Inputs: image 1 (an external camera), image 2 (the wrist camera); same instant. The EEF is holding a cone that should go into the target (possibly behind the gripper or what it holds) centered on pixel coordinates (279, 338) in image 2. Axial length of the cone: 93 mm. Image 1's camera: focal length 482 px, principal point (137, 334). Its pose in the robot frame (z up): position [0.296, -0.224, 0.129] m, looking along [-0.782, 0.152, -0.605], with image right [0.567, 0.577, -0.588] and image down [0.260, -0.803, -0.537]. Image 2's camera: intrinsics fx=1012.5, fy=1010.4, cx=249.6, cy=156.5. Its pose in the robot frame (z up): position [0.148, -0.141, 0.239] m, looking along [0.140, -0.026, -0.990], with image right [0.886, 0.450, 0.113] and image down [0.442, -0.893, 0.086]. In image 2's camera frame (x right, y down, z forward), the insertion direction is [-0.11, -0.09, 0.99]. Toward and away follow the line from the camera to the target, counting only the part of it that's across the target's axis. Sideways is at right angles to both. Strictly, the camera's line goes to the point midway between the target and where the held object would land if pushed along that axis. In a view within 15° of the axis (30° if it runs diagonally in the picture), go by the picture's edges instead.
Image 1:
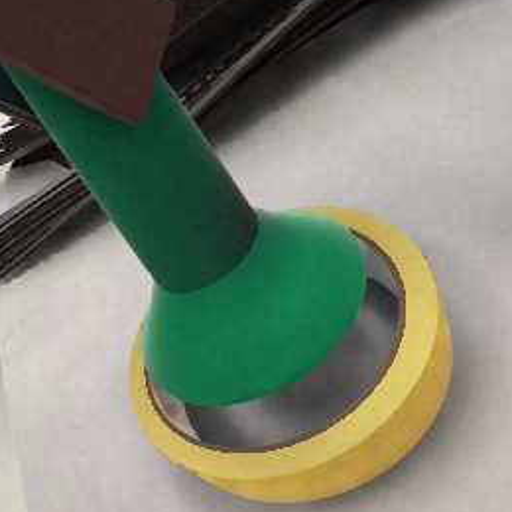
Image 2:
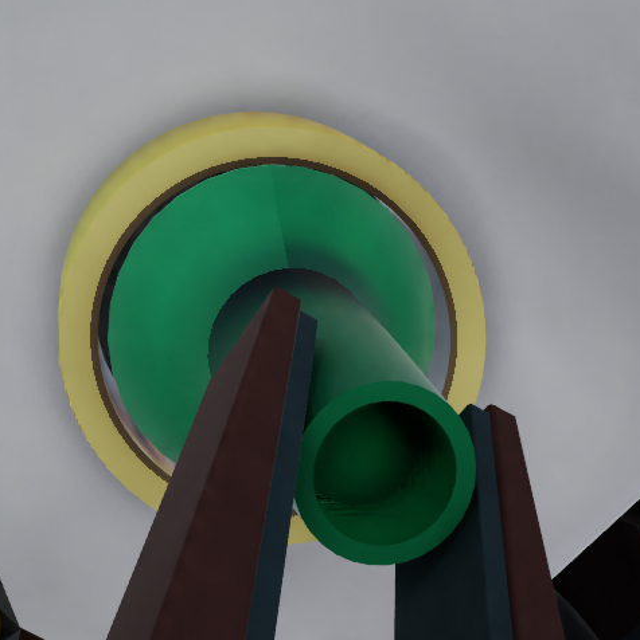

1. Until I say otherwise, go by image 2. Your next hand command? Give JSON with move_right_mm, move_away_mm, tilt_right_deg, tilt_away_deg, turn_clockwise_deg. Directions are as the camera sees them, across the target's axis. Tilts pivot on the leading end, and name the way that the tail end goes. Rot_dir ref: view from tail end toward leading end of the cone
{"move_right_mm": 0.1, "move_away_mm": 4.6, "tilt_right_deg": -2, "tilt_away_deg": 2, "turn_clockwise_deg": 0}
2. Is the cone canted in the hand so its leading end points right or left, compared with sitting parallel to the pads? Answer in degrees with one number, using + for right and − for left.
-1
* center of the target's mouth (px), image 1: (255, 323)
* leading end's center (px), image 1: (242, 302)
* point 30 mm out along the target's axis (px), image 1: (204, 259)
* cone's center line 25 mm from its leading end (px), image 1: (200, 245)
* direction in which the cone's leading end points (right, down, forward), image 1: [0.57, 0.57, 0.59]
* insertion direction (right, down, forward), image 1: [0.59, 0.54, 0.61]
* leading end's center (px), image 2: (272, 327)
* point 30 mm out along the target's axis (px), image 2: (301, 379)
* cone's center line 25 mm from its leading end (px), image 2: (291, 354)
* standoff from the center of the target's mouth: 6 mm
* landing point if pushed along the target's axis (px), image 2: (269, 320)
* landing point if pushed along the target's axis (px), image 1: (250, 313)
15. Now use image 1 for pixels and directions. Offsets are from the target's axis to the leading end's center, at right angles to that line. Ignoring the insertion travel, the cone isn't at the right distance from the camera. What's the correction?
Bring it closer to the camera.
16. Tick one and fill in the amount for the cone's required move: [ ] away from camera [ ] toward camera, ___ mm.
Toward camera, 5 mm
